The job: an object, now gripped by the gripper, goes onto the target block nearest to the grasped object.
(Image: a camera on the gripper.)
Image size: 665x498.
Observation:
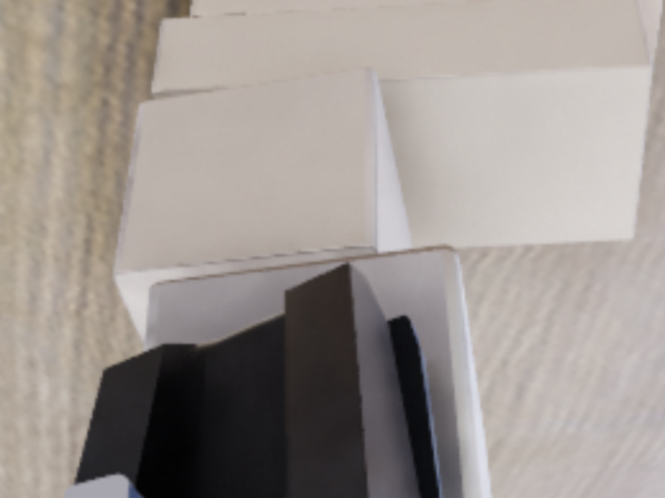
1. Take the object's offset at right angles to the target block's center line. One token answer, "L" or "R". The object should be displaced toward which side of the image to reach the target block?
L

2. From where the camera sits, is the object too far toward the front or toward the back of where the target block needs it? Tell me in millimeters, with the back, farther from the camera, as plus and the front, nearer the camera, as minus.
-11.8 mm

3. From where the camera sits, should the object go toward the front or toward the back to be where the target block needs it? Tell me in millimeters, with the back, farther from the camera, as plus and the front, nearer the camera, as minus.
+11.8 mm

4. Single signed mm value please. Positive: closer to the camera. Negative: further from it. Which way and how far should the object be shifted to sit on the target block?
-11.8
